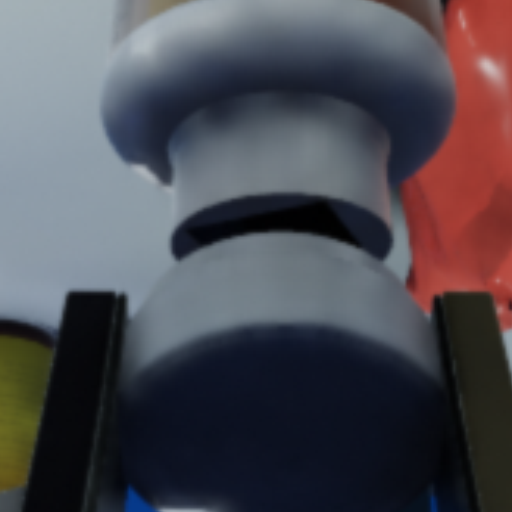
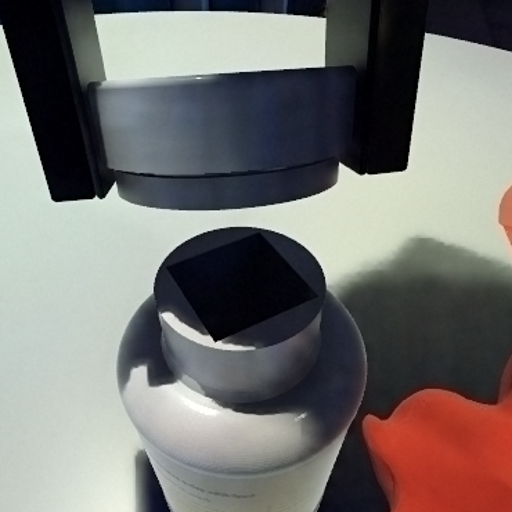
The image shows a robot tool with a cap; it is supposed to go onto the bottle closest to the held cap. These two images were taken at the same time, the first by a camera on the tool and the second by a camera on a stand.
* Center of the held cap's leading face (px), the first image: (278, 338)
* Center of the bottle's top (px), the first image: (281, 246)
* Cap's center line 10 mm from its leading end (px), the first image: (280, 403)
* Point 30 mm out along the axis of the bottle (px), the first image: (287, 467)
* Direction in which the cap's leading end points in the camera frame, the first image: [-0.01, -0.50, 0.87]
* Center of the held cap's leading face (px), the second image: (227, 180)
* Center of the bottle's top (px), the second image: (239, 280)
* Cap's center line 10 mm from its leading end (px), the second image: (223, 115)
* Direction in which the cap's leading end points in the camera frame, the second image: [0.06, 0.87, 0.49]
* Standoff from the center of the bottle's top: 1.63 cm
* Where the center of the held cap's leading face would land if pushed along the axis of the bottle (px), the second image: (230, 253)
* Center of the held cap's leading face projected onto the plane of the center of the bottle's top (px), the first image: (275, 222)
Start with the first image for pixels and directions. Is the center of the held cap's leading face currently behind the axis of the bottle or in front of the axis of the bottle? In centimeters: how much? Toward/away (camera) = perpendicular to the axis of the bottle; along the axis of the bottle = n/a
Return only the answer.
In front, 0.76 cm
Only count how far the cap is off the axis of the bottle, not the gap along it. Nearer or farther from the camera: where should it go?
farther
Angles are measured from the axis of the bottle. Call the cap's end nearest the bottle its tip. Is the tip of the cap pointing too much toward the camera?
No
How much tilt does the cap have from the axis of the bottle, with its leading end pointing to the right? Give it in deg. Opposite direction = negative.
0
